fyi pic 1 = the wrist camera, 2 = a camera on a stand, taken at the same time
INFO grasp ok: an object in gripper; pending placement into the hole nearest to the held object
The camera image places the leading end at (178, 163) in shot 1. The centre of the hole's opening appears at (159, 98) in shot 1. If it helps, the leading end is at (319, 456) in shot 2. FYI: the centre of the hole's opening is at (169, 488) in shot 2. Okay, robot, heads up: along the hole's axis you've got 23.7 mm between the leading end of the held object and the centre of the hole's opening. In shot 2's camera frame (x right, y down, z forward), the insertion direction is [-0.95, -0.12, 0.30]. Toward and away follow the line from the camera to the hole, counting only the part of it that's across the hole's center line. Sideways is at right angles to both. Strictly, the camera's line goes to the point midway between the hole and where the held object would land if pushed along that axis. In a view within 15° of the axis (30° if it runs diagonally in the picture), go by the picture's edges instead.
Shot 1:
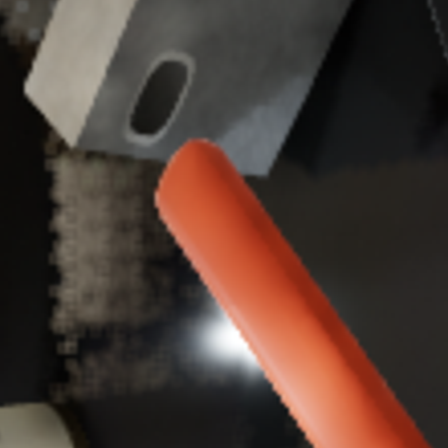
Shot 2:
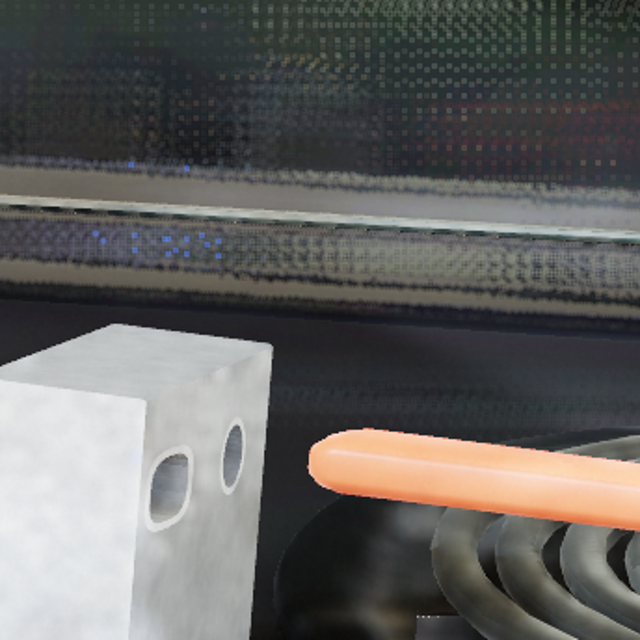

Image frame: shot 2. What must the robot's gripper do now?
Tilt the object's tail end 8° away from the viewer, pivoting on its leading end. Shift the object 7.7 mm toward the bottom of the picture and 4.7 mm away from the viewer. Then guide it straight in.
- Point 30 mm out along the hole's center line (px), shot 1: (237, 171)
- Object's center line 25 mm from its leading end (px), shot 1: (239, 253)
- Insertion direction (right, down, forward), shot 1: [-0.50, -0.50, 0.70]
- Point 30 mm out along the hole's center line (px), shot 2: (362, 515)
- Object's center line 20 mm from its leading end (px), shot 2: (445, 472)
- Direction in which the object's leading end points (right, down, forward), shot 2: [-0.90, -0.10, 0.43]
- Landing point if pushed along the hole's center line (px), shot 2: (166, 435)
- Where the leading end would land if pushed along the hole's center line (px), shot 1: (120, 105)
